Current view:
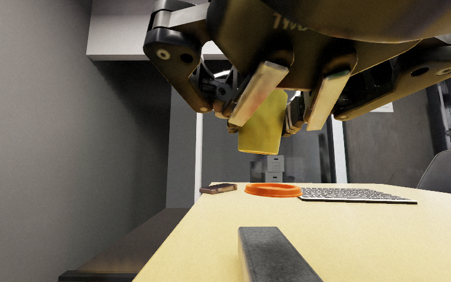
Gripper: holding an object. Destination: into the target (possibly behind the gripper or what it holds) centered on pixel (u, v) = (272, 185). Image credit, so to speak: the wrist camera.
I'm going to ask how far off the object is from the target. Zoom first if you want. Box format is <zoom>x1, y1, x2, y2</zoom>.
<zoom>190, 80, 310, 200</zoom>
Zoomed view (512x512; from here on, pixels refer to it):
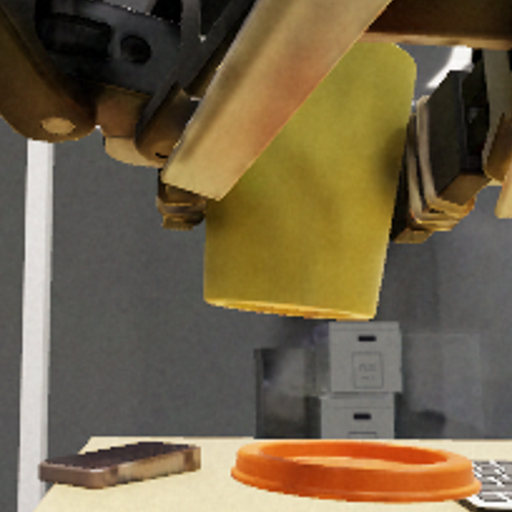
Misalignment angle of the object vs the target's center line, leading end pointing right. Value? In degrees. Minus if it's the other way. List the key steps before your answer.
Leading end at [287, 310]
30 mm back along its center line: [299, 174]
If it were straight, that would be at [285, 174]
The difference has a component of 14.6 px right
At about 4.63 px/mm, that's 14.6 / 4.63 = 3.2 mm
Its back end leans asin(3.2 / 30) = 6° that way, so its leading end points left
Final answer: -6
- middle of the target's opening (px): [350, 452]
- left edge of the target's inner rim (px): [259, 449]
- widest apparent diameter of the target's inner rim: 186 px
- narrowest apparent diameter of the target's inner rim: 23 px
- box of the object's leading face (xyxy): [203, 300, 375, 320]
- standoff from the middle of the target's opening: 30.6 mm
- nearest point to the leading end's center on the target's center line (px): [347, 312]
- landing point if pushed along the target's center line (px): [289, 456]
